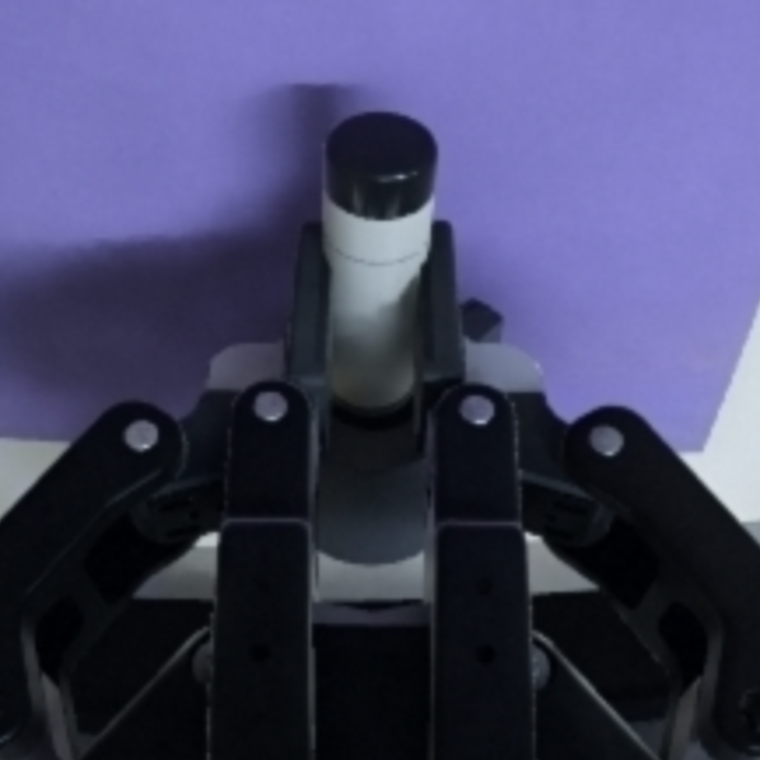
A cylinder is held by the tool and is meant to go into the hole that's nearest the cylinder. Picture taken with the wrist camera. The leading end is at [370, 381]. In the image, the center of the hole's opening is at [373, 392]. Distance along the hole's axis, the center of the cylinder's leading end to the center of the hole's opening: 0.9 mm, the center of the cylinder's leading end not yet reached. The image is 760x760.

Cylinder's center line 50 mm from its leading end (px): [379, 189]
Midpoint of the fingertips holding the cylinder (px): [374, 259]
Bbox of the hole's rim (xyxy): [323, 357, 423, 430]
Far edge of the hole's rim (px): [374, 357]
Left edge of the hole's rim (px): [323, 391]
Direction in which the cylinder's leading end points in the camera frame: [-0.06, 0.72, 0.69]
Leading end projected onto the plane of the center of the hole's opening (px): [370, 384]

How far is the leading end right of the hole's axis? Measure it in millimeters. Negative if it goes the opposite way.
-1

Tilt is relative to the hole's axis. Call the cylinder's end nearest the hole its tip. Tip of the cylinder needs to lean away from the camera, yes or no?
No

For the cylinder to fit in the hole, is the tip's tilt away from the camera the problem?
Yes

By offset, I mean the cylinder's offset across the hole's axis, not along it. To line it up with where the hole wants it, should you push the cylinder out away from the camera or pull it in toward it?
Pull in

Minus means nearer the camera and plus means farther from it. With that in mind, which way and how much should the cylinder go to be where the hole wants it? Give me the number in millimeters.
-2 mm
